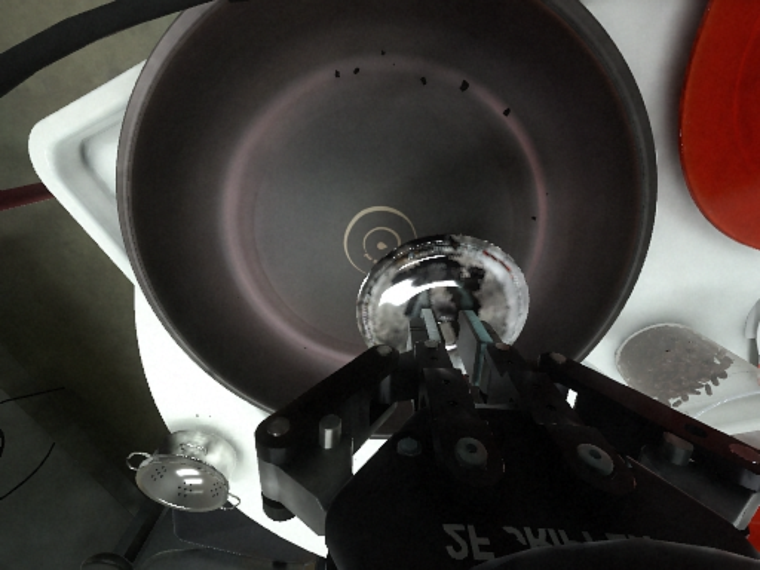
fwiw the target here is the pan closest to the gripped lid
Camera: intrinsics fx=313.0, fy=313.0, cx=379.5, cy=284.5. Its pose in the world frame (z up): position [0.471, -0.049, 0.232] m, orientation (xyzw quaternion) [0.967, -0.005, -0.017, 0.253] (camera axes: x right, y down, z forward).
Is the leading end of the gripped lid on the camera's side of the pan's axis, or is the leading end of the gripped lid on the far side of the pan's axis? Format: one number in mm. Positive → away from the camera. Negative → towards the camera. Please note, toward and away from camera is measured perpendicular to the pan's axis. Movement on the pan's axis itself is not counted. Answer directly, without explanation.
14

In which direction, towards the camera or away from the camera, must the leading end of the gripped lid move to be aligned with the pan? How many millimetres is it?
Towards, 14 mm

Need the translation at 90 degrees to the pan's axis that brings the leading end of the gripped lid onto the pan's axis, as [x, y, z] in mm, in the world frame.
[-35.0, 9.9, 0.0]

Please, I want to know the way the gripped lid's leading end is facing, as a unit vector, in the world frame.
[0.00, -0.02, -1.00]
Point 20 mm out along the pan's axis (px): (379, 298)

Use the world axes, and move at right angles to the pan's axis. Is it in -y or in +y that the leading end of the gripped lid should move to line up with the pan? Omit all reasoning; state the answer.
+y
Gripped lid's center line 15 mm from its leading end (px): (444, 329)

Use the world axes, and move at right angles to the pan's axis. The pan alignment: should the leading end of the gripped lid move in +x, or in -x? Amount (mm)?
-x, 35 mm
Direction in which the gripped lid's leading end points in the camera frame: [0.03, -0.47, 0.88]
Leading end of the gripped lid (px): (440, 313)
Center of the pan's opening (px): (380, 281)
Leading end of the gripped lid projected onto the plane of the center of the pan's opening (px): (436, 295)

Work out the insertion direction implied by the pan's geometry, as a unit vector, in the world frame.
[0.00, 0.00, -1.00]
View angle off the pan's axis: 29 degrees

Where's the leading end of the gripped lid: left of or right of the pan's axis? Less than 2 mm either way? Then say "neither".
Right

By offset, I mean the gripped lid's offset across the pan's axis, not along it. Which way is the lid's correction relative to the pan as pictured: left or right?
Left
